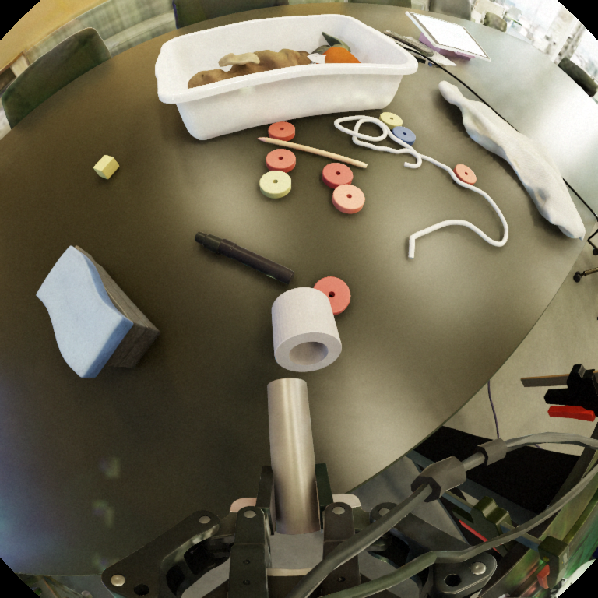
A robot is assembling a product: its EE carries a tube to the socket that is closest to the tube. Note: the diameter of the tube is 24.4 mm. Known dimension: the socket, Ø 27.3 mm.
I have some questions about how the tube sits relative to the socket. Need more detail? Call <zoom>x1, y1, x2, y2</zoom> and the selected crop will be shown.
<zoom>170, 310, 390, 530</zoom>
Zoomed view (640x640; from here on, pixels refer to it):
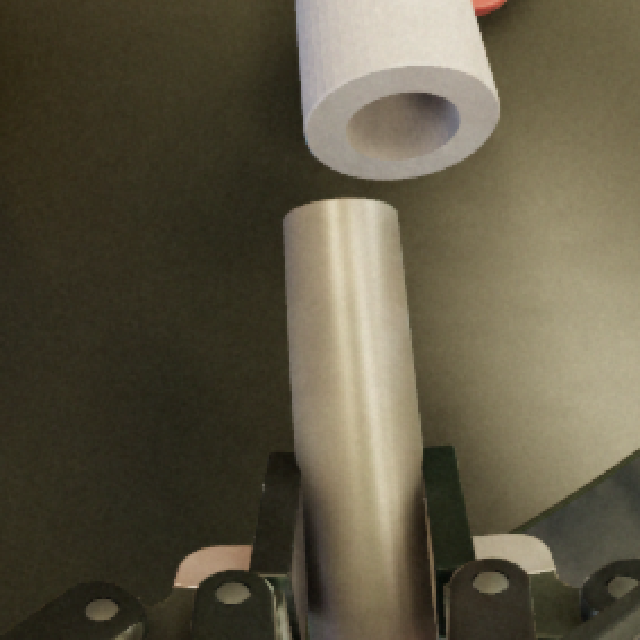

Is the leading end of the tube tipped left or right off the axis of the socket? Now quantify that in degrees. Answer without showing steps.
2 degrees right

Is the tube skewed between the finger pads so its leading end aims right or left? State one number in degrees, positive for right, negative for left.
-2

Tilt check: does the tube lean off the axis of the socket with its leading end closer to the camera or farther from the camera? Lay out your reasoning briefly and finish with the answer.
If it were straight, the tube would be seen about 61° from end-on
It's seen about 70° from end-on
Its rear end leans 70 - 61 = 9° farther from the camera, so its leading end points closer to the camera
Answer: closer

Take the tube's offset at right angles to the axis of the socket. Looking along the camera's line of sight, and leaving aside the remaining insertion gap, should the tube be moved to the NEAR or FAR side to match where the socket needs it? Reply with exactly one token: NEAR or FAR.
FAR

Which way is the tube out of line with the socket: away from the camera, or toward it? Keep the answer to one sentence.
It is out of line toward the camera.
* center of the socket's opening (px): [403, 128]
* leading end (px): [340, 218]
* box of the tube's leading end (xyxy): [283, 197, 397, 237]
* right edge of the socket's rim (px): [460, 119]
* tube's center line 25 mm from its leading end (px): [349, 331]
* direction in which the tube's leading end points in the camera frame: [-0.09, -0.78, 0.62]
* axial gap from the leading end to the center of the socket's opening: 23.8 mm
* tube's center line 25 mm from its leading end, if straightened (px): [352, 325]
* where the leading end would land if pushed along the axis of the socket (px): [331, 129]
